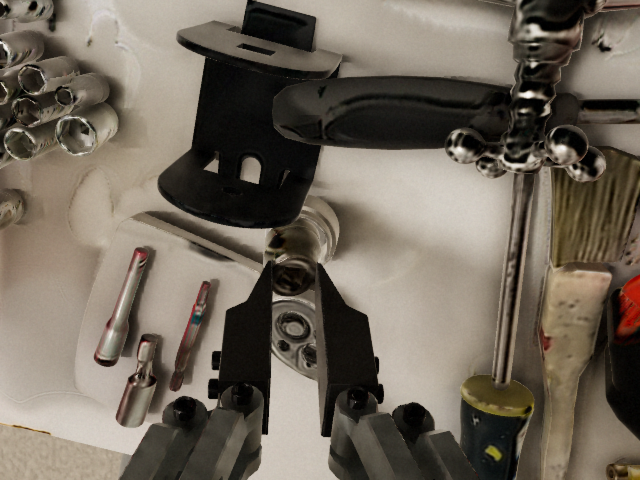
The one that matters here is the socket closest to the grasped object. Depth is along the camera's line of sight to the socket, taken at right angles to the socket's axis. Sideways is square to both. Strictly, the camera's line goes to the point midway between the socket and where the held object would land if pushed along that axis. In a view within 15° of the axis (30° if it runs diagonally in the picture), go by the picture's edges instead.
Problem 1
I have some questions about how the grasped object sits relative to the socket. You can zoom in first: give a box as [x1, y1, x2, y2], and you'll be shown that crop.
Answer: [220, 140, 370, 290]
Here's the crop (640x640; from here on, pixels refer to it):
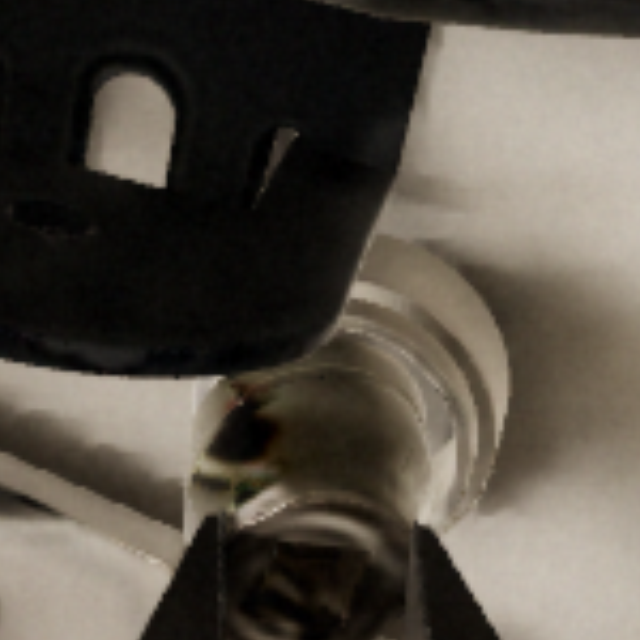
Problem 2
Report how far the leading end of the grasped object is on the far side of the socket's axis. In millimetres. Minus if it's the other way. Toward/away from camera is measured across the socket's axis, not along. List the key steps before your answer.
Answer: Leading end at (307, 432), socket at (338, 439)
Gap along the axis ≈ 15.3 mm
Pushed straight in, it lands at (334, 366)
Its miss has a component of 66.5 px towards the camera
Scale that way ≈ 10.47 px/mm
Offset = 66.5 / 10.47 = 6.4 mm
=> -6.4
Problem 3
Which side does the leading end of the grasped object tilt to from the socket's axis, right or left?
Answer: left
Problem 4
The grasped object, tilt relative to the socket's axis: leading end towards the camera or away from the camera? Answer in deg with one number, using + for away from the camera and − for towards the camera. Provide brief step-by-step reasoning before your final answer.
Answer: Leading end at (307, 432)
20 mm back along its center line: (310, 579)
If it were straight, that would be at (266, 532)
The difference has a component of 31.9 px away from the camera
At about 11.79 px/mm, that's 31.9 / 11.79 = 2.7 mm
Its tail end leans asin(2.7 / 20) = 8° that way, so its leading end points towards the camera
=> -8
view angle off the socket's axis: 24 deg
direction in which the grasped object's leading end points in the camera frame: [-0.05, -0.56, 0.83]
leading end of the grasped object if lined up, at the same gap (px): (311, 509)
